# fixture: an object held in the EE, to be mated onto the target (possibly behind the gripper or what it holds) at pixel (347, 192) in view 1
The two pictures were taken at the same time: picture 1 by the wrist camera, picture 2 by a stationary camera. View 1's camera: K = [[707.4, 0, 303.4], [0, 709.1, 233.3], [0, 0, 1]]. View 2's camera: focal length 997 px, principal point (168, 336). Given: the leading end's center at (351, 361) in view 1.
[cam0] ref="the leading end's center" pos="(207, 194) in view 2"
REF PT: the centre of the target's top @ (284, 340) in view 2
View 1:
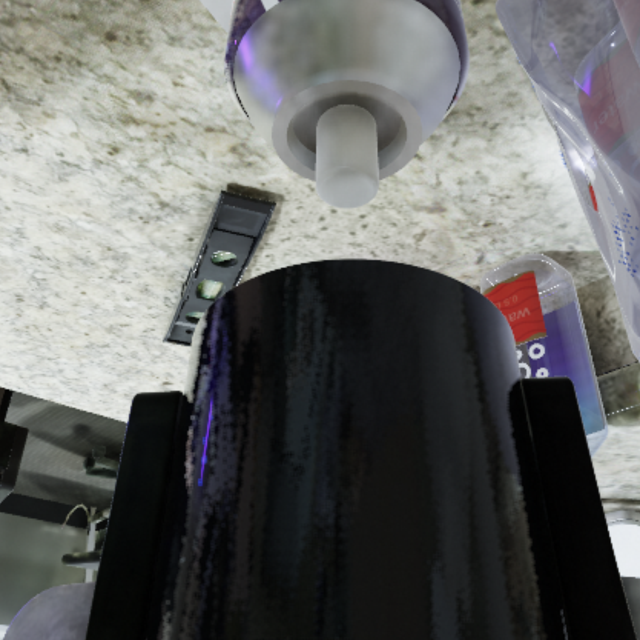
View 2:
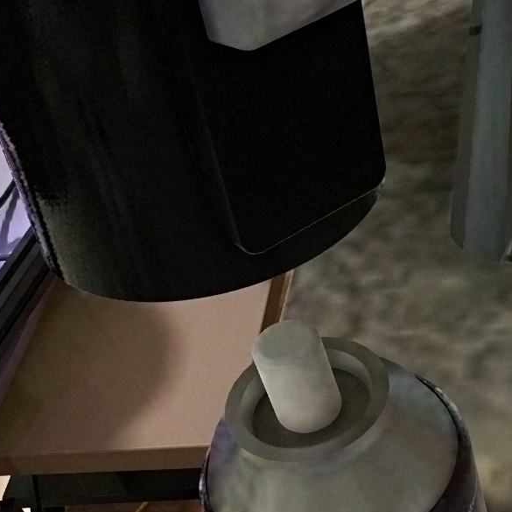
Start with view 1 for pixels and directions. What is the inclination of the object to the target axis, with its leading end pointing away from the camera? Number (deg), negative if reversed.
6
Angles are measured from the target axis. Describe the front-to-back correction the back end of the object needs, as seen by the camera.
Leaning away from the camera
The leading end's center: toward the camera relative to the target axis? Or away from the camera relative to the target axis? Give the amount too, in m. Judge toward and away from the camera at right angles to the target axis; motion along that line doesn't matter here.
Away, 0.0032 m
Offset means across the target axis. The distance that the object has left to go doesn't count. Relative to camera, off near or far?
Far
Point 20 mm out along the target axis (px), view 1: (348, 282)
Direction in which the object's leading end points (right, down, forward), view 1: [0.04, -0.74, 0.67]
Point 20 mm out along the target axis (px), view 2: (250, 250)
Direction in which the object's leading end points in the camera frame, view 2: [0.25, 0.76, 0.60]
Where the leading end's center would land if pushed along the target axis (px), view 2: (269, 351)
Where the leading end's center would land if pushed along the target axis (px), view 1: (348, 202)
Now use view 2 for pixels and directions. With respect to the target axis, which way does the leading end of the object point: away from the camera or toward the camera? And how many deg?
Toward, 2 degrees
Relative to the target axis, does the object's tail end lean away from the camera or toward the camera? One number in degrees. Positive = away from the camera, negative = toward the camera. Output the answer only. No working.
2
